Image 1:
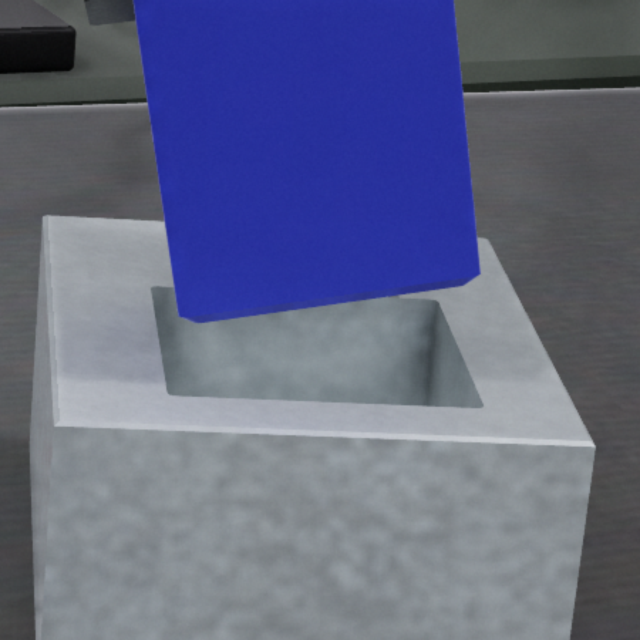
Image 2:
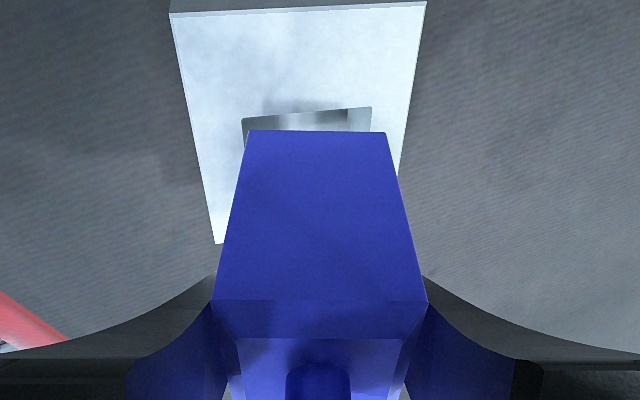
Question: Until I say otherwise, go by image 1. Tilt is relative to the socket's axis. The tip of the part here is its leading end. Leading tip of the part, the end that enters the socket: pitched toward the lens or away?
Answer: Away

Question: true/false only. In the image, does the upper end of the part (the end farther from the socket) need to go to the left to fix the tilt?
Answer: false

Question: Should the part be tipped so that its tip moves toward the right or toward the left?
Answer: Its tip should move toward the left.

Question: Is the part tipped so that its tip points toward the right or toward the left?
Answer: Its tip points toward the right.

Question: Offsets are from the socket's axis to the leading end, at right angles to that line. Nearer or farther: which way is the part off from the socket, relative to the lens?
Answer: Farther

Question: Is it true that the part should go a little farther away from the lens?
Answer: No

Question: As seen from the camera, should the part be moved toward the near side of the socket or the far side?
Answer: near
